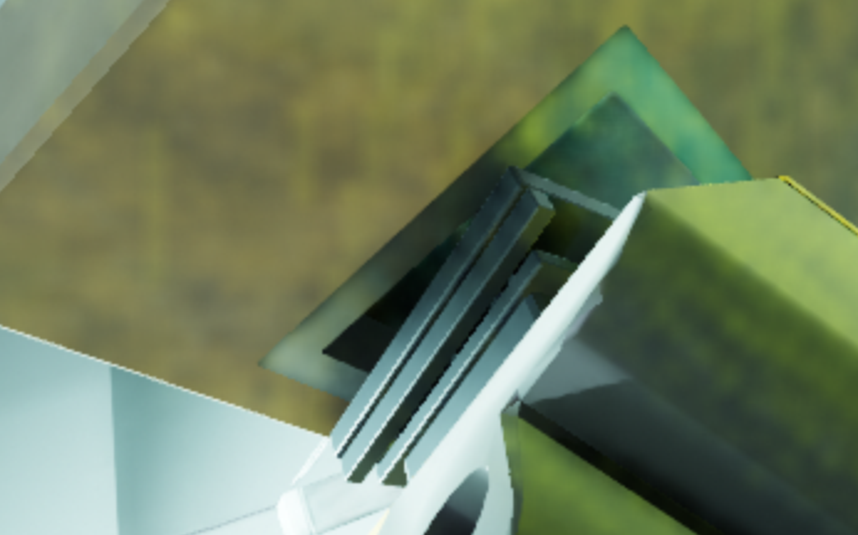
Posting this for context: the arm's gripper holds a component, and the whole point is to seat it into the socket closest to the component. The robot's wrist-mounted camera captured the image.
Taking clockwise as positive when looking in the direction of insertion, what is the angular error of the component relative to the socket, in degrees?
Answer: -16°

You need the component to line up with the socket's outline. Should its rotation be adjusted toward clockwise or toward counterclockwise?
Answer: It should be adjusted toward clockwise.

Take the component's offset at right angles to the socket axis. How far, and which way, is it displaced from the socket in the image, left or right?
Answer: 4 mm left

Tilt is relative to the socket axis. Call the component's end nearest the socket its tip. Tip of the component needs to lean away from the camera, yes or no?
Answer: No

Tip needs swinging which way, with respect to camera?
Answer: Toward the camera.

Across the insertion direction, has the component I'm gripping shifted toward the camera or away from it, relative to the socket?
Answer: It has shifted away from the camera.
